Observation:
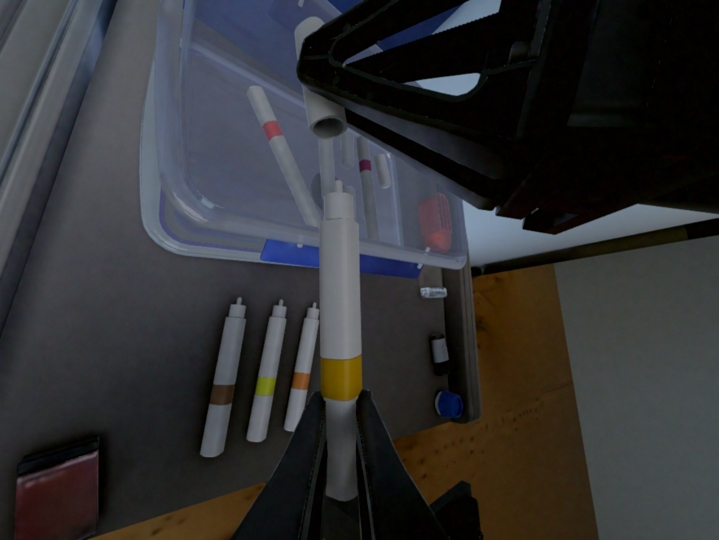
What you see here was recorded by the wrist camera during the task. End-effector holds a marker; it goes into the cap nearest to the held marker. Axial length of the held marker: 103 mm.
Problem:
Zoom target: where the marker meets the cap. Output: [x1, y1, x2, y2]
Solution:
[220, 60, 460, 300]
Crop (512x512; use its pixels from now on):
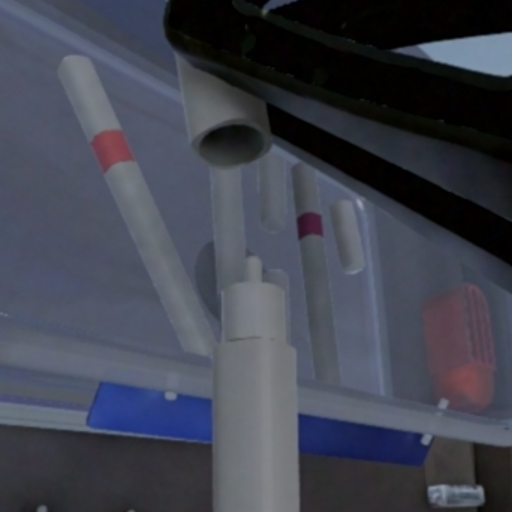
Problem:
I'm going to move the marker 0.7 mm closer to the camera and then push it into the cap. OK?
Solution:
No. Tilt the marker's tail end 8° right, pivoting on its leading end. Then make that move, and guide it straight in.
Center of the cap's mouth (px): (232, 145)
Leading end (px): (252, 256)
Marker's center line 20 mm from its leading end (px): (254, 375)
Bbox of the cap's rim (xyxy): [198, 124, 264, 165]
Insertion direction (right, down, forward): [-0.17, -0.98, 0.08]
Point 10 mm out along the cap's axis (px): (241, 202)
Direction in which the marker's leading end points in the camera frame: [-0.02, -1.00, 0.08]
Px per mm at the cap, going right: 6.0
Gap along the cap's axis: 19.0 mm
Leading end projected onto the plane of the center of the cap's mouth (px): (234, 148)
